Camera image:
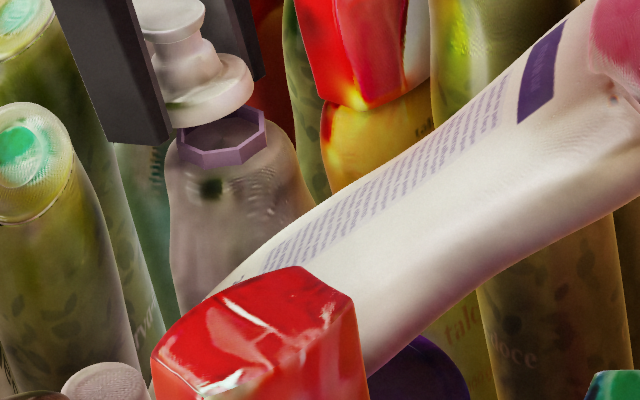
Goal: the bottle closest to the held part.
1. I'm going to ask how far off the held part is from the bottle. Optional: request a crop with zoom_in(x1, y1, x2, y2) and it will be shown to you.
zoom_in(100, 0, 330, 230)
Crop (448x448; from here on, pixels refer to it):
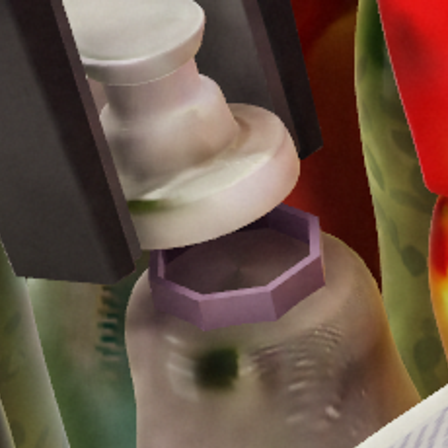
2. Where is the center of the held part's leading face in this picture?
(196, 197)
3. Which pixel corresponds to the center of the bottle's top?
(233, 248)
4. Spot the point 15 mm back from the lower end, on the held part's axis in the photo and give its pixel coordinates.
(166, 105)
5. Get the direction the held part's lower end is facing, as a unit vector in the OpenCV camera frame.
[0.24, 0.84, 0.49]
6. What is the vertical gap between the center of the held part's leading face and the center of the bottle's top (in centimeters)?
0.66
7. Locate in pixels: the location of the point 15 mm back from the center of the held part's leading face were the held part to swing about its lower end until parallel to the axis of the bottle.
(177, 107)
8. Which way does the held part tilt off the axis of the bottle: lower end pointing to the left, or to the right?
right
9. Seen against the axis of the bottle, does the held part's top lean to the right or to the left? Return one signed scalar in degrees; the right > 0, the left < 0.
-6
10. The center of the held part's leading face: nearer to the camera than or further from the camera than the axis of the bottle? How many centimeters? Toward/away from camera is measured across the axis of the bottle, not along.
0.47 cm further
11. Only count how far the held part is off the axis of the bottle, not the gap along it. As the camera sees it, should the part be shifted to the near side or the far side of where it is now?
the near side
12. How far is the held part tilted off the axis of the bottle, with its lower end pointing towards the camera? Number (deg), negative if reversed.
6
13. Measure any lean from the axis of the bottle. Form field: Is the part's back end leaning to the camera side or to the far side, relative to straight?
The back end leans 6° to the far side.
